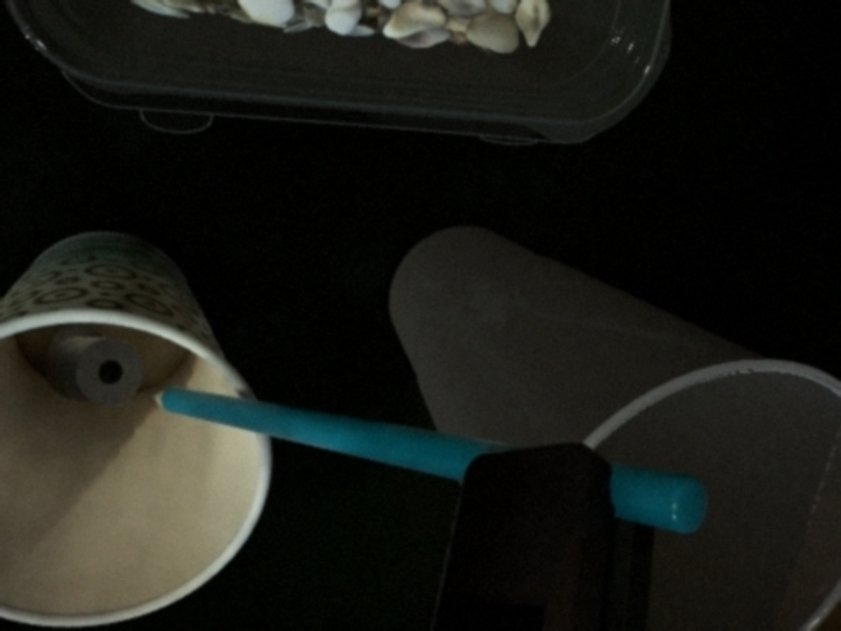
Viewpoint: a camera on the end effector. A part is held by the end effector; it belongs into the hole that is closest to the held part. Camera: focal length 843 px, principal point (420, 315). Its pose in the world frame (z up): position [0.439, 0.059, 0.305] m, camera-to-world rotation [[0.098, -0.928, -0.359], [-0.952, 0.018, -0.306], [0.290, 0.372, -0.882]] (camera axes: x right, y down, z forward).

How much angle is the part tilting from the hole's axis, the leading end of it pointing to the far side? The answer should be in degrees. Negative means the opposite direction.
1

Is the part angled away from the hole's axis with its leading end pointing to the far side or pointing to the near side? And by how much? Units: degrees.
far side, 1°

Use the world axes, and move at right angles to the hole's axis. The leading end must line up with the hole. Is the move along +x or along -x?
+x

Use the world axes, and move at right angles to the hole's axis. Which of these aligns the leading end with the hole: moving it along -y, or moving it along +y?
+y

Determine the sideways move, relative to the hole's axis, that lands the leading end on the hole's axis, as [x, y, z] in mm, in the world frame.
[5.0, 0.9, -1.7]

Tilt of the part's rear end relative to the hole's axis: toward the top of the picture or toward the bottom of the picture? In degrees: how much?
down, 1°

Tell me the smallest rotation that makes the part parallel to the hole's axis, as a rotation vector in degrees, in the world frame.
[1, 1, 0]

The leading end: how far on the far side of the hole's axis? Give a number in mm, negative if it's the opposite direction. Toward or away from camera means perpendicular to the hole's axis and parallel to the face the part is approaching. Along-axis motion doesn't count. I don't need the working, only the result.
2.0

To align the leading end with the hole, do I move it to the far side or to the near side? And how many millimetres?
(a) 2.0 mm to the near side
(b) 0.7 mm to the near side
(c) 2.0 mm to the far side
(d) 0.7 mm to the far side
a

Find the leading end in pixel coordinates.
(154, 395)

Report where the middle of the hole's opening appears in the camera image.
(110, 372)

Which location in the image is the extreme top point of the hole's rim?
(112, 360)

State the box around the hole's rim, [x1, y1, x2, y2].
[98, 360, 122, 384]

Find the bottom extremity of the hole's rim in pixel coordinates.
(108, 384)

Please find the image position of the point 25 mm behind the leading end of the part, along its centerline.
(189, 402)

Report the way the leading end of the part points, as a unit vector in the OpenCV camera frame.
[-0.62, 0.00, 0.79]

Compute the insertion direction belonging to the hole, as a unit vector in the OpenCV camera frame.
[-0.63, 0.01, 0.78]

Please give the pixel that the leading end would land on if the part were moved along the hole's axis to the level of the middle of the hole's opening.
(113, 389)

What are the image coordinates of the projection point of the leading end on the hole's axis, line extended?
(150, 376)
